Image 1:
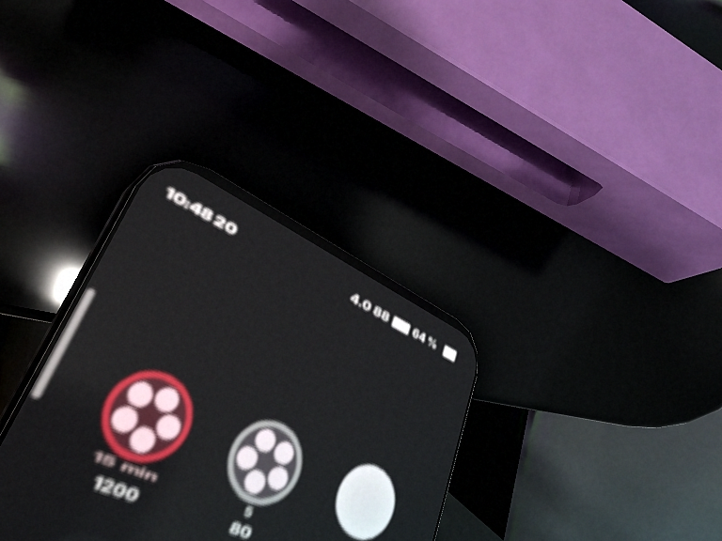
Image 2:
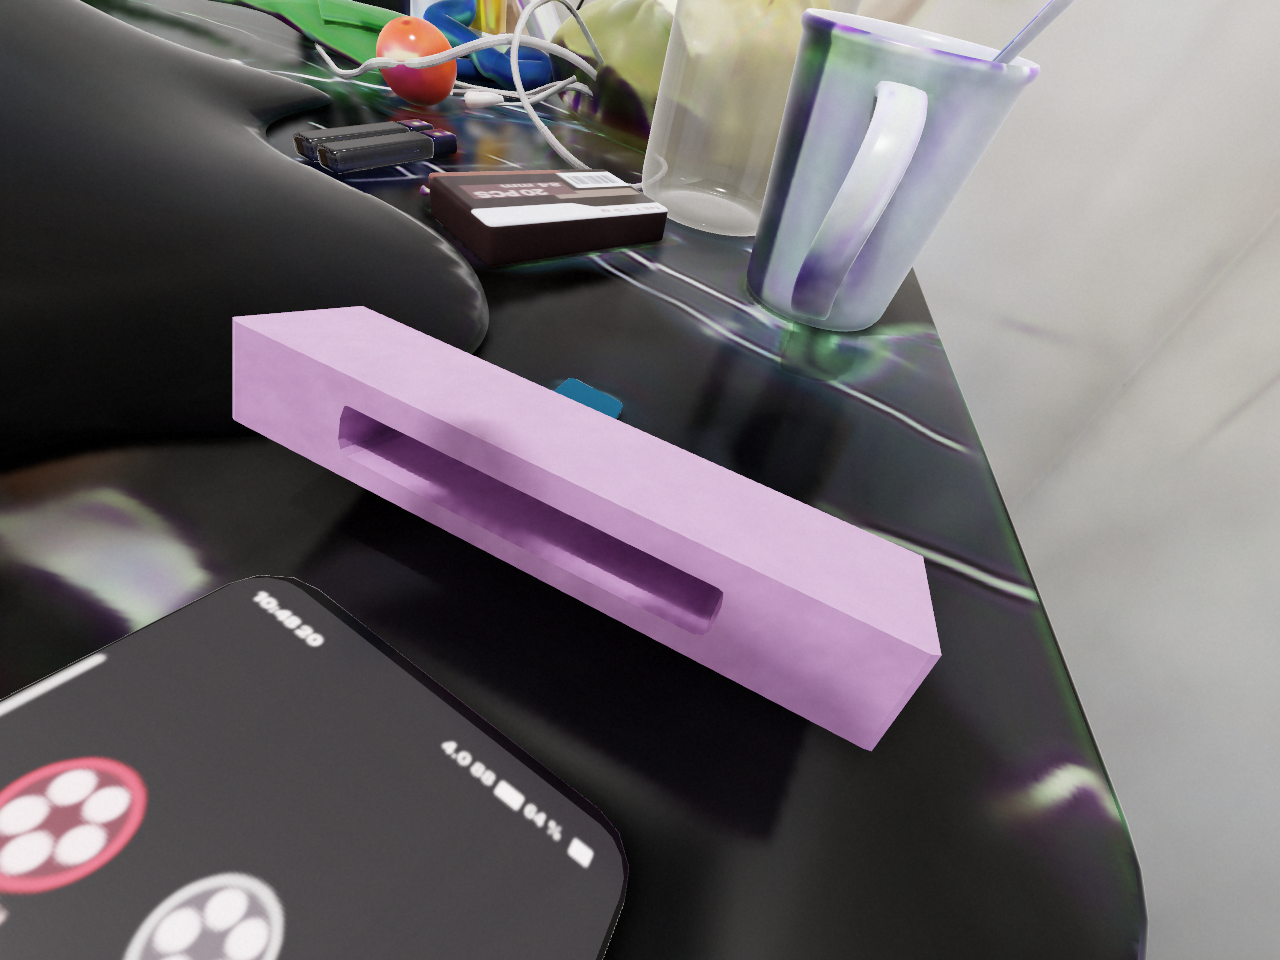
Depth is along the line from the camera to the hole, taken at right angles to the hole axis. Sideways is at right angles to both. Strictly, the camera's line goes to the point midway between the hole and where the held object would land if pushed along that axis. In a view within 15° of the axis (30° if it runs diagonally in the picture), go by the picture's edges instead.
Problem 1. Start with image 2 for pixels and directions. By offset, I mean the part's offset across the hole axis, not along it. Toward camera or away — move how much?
20.0 mm toward the camera.

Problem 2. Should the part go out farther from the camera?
No

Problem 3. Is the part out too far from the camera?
Yes

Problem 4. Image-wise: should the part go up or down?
Up

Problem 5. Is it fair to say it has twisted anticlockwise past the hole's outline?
No

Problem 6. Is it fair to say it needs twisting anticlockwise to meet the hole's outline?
Yes

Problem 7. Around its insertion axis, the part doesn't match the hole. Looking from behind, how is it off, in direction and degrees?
Clockwise by 12°
